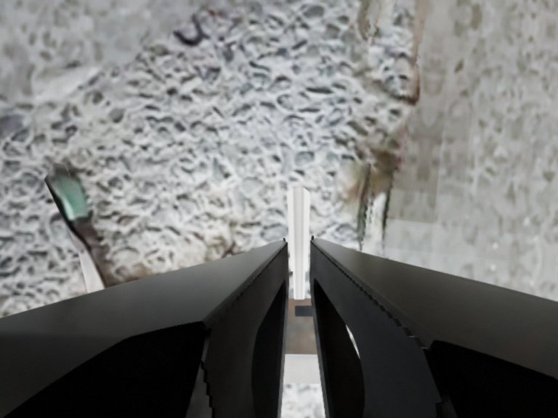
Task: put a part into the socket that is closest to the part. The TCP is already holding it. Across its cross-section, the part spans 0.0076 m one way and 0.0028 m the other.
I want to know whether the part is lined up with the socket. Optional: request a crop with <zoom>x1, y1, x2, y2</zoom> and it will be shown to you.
<zoom>240, 250, 350, 360</zoom>
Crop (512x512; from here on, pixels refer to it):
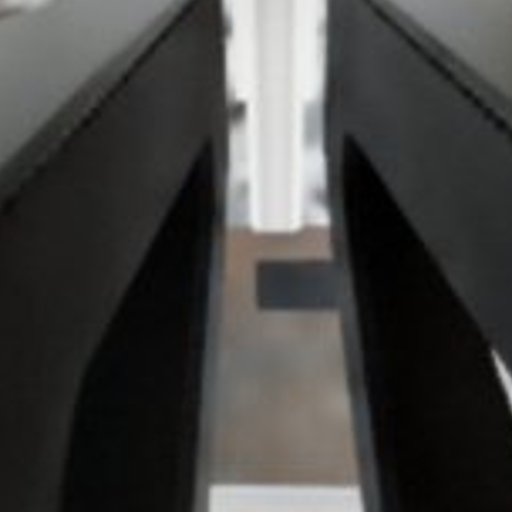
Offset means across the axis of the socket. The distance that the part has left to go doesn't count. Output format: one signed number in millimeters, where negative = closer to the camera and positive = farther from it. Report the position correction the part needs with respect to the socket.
3.0
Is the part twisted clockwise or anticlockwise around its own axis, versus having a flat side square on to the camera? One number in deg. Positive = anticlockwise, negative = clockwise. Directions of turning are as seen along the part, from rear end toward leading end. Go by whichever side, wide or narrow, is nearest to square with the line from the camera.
2.4
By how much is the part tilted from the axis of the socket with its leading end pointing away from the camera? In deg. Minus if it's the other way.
2.9
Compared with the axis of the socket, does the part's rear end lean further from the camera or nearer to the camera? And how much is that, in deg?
Nearer, 2.9°
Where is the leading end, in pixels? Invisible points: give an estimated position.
[275, 219]
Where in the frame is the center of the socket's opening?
[300, 284]
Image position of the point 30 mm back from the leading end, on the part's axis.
[274, 48]
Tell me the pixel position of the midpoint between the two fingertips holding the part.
[272, 19]
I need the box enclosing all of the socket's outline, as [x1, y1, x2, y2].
[255, 259, 349, 310]
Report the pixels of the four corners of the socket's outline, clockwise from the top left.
[255, 259], [343, 259], [349, 310], [256, 310]
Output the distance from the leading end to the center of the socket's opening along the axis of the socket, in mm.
18.7 mm
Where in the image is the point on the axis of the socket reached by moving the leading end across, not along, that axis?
[301, 196]
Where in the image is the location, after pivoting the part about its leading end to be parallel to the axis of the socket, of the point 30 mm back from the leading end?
[272, 36]
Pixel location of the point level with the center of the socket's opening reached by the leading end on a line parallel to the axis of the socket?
[277, 306]
